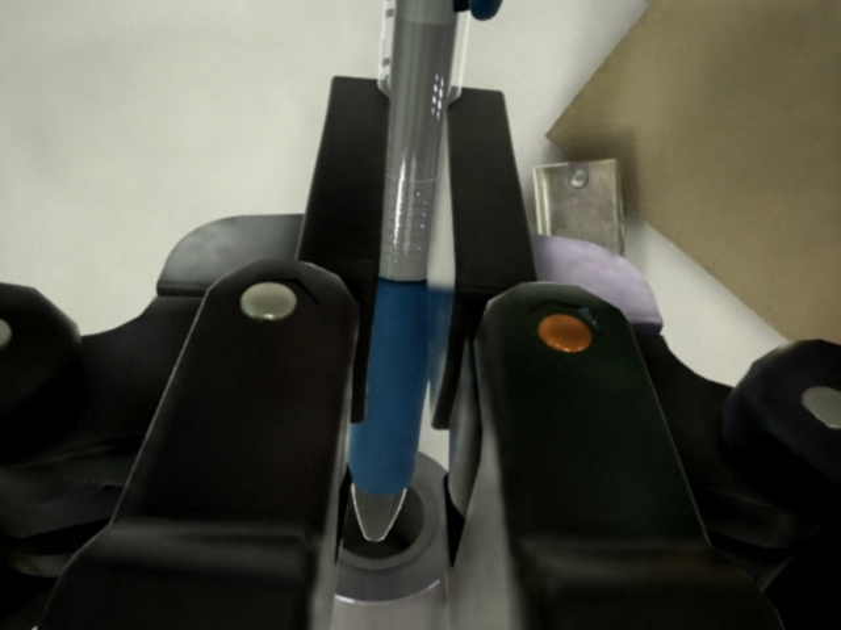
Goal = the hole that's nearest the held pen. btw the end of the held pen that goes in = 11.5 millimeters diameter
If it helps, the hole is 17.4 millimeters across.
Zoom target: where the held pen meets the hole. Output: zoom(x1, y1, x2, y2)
zoom(200, 270, 550, 620)
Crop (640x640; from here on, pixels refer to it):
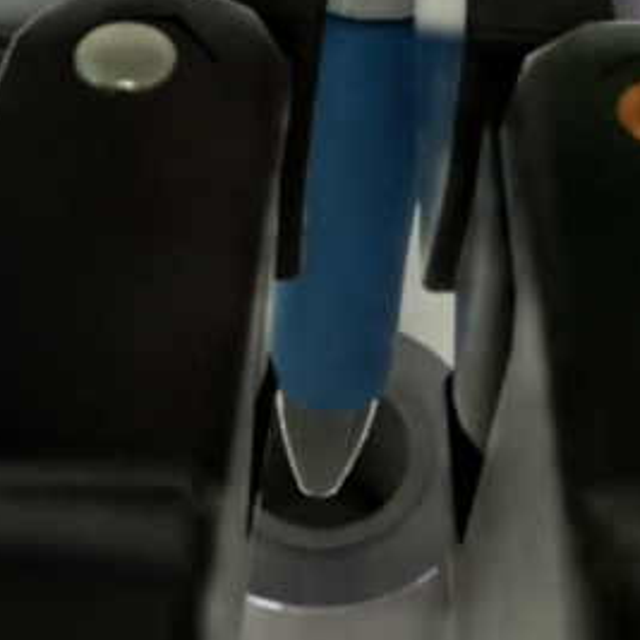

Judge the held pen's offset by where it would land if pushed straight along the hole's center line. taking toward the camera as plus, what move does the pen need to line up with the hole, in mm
-4 mm

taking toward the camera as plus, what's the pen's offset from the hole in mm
+4 mm

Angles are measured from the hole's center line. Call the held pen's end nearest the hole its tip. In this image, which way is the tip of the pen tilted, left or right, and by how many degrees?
Left, 4 degrees

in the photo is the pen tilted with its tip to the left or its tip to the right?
left

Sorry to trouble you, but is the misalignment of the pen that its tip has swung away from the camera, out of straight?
No

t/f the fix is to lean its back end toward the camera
true

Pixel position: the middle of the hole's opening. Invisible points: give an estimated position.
(322, 447)

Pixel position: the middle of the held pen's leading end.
(318, 481)

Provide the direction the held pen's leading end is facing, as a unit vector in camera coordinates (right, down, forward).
[-0.11, 0.83, 0.55]

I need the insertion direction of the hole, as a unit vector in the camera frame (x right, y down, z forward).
[-0.04, 0.75, 0.66]

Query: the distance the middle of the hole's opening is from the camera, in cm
13.7 cm

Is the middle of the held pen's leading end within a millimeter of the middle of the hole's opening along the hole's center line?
yes

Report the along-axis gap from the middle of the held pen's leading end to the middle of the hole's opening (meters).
0.000 m

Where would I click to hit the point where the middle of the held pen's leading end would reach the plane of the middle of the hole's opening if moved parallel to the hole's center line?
(318, 483)
